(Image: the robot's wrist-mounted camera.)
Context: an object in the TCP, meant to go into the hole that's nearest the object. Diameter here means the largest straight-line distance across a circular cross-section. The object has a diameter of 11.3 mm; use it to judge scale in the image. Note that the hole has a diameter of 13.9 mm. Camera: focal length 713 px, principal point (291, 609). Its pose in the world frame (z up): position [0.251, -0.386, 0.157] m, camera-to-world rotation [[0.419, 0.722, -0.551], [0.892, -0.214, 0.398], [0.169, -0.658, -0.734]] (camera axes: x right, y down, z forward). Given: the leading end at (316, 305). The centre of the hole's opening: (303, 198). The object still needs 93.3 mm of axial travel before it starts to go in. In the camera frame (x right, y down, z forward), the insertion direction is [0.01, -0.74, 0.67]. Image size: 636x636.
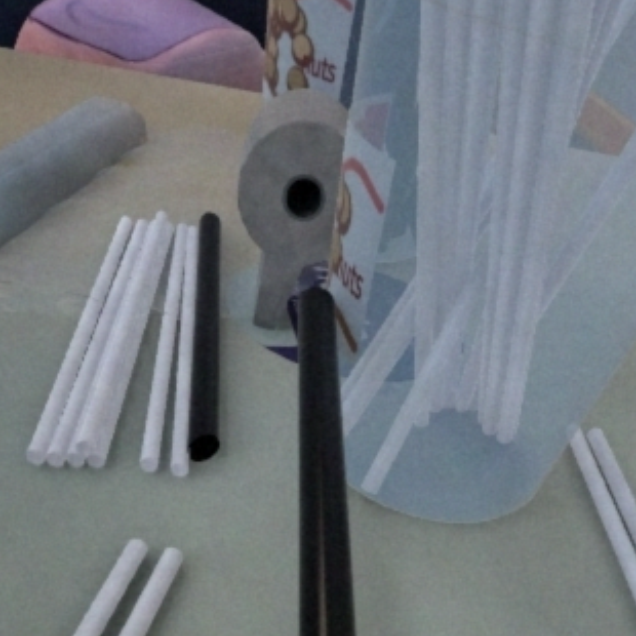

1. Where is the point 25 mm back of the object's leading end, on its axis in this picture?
(317, 348)

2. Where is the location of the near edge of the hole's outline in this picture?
(303, 178)

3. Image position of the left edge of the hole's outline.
(286, 199)

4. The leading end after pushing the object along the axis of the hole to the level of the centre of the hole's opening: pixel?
(312, 197)

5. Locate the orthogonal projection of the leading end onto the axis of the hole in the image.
(305, 306)

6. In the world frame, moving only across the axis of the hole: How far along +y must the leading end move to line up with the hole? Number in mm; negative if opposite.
-2.9

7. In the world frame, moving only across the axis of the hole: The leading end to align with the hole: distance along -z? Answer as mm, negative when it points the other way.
0.9

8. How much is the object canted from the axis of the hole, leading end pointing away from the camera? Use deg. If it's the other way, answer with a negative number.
-2.4

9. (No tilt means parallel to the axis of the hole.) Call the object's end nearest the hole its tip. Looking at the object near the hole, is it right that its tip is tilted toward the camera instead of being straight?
Yes

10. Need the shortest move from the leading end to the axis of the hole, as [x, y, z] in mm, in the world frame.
[-1.4, -2.9, -0.9]

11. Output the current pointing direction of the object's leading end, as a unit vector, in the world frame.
[-0.90, 0.42, 0.04]
